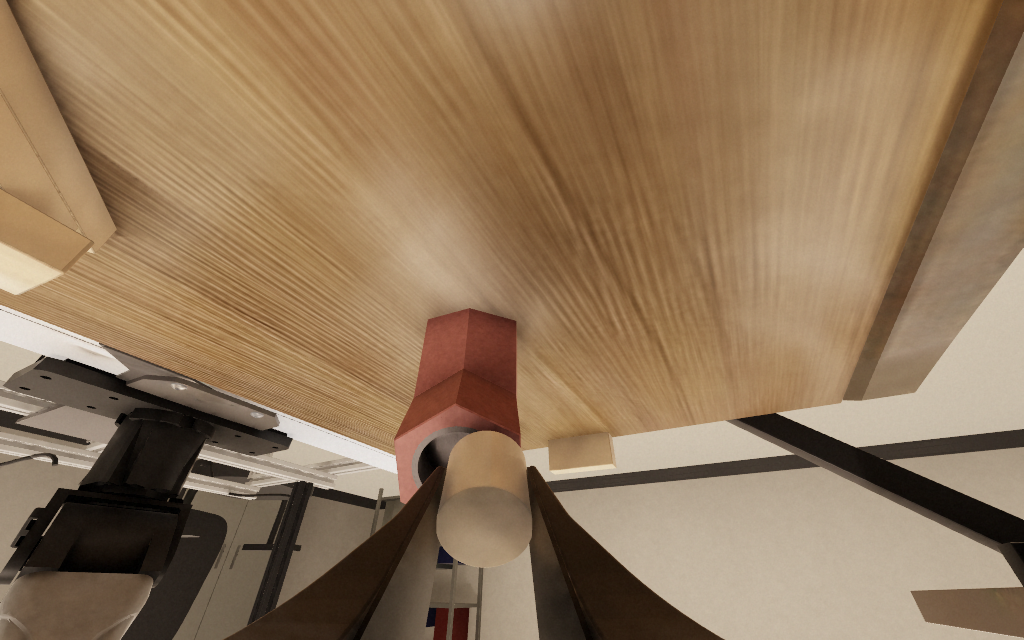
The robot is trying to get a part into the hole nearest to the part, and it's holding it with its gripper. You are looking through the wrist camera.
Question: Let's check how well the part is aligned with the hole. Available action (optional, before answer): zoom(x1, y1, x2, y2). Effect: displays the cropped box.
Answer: zoom(360, 310, 590, 540)
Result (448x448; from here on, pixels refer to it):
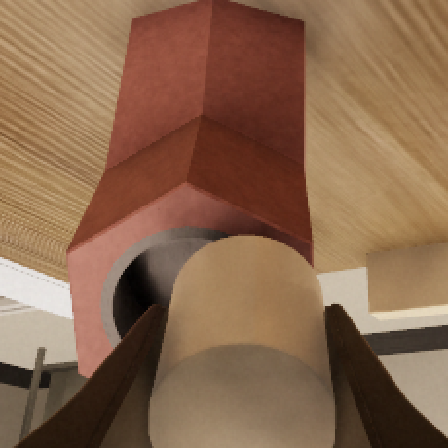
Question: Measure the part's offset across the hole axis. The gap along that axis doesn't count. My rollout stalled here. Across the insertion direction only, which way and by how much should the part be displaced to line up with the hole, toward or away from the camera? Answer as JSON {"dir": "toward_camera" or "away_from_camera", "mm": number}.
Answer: {"dir": "away_from_camera", "mm": 8.0}
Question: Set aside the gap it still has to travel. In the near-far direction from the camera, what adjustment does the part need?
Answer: Move it farther from the camera.
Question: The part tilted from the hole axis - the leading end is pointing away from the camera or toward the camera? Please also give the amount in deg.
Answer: 0 degrees
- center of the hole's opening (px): (193, 310)
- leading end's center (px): (248, 301)
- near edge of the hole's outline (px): (199, 237)
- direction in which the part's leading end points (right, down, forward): [-0.03, -0.25, 0.97]
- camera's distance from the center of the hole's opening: 16.1 cm
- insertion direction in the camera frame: [-0.04, -0.24, 0.97]
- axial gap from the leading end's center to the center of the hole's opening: 7.2 mm
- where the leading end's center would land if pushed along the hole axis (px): (249, 280)
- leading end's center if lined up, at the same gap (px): (190, 333)
